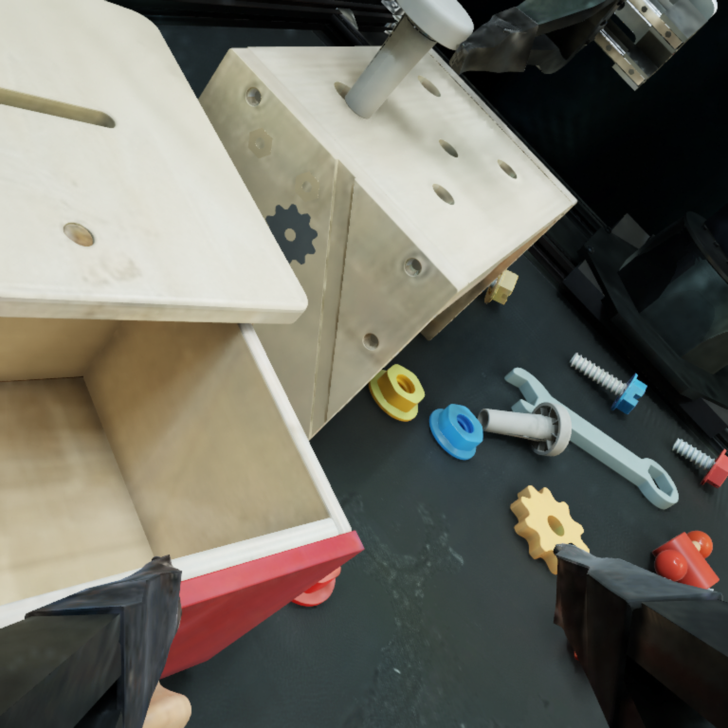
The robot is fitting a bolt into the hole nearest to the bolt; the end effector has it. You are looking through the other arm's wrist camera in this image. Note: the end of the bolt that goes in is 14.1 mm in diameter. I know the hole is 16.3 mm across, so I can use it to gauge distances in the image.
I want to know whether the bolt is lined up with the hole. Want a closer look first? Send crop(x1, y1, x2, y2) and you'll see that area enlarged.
crop(290, 0, 460, 170)
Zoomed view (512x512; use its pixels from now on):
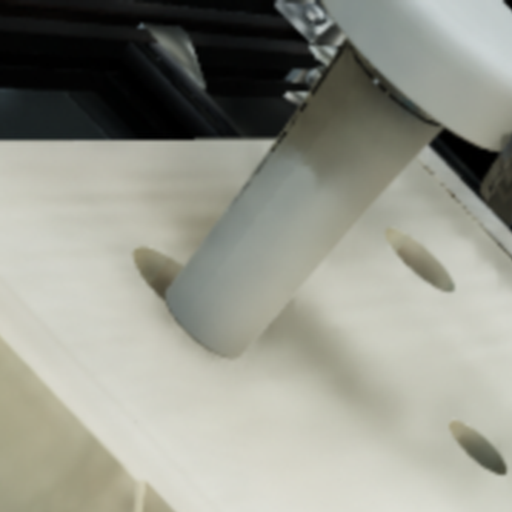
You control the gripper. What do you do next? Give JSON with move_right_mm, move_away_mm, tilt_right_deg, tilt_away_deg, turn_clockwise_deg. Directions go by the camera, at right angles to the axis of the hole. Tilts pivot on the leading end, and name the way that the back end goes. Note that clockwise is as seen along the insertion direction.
{"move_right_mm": -5.7, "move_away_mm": 7.9, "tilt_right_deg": 0, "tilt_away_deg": 1, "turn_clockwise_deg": 0}
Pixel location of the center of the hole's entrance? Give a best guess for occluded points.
(179, 287)
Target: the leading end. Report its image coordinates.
(202, 325)
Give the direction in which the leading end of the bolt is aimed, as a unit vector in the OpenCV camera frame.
[-0.60, 0.58, 0.55]
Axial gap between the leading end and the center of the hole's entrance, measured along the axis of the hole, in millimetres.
1 mm
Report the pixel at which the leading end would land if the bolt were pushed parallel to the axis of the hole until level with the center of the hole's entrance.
(199, 329)
